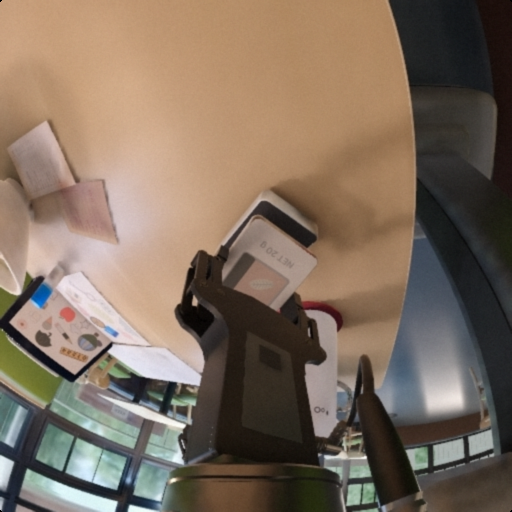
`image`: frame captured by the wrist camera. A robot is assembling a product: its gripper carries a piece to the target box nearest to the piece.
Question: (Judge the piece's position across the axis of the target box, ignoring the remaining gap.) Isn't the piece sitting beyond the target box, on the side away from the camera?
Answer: Yes
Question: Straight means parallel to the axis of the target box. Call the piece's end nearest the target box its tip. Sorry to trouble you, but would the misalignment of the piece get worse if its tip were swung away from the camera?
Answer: Yes
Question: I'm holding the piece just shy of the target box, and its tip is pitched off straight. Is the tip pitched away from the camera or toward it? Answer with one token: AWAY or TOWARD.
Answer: AWAY
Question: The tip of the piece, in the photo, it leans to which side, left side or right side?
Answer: left
